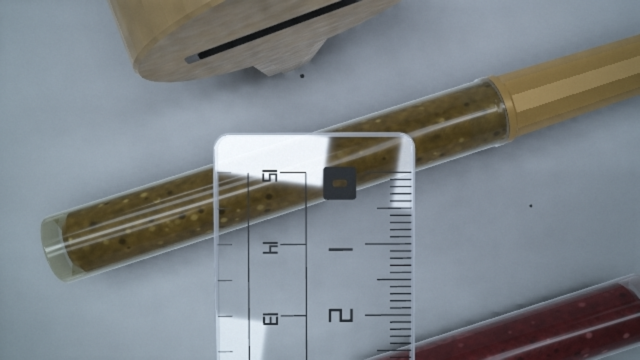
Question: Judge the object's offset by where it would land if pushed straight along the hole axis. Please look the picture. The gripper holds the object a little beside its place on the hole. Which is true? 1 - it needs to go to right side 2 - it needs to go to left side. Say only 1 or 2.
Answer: 1
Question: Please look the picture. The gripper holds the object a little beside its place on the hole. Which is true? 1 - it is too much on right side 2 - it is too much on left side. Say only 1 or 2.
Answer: 2
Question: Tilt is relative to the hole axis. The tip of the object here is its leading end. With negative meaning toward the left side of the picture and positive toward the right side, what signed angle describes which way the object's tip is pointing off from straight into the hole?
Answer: +20.8°
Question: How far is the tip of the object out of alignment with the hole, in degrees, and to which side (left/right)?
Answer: 20.8 degrees, right
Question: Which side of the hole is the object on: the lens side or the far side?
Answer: the lens side
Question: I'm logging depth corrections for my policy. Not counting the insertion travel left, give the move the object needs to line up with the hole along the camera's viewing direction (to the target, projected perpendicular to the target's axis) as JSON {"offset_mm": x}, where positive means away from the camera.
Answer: {"offset_mm": 8}
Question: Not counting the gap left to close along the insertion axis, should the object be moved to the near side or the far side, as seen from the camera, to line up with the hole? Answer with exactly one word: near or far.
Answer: far
